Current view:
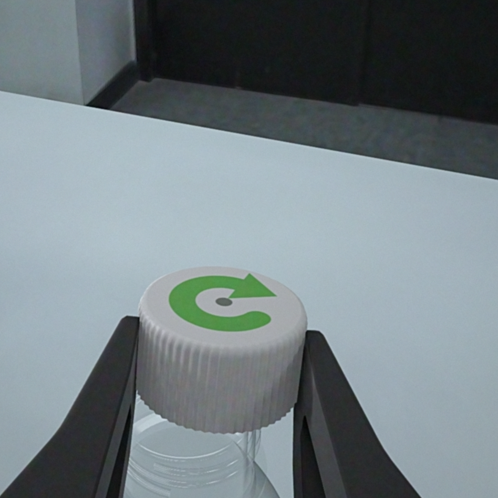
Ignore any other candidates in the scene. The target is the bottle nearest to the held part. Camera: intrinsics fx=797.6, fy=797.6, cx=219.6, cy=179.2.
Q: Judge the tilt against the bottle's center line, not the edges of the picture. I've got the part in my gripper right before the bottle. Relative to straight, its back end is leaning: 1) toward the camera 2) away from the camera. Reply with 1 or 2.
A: 2
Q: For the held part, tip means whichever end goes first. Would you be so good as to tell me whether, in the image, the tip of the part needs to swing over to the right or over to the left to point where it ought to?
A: It needs to swing 4° over to the right.
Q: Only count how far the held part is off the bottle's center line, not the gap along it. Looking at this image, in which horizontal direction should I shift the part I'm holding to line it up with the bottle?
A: To the left.
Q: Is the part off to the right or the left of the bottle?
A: It's off to the right.
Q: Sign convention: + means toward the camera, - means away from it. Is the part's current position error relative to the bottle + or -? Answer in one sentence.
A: The error is -.
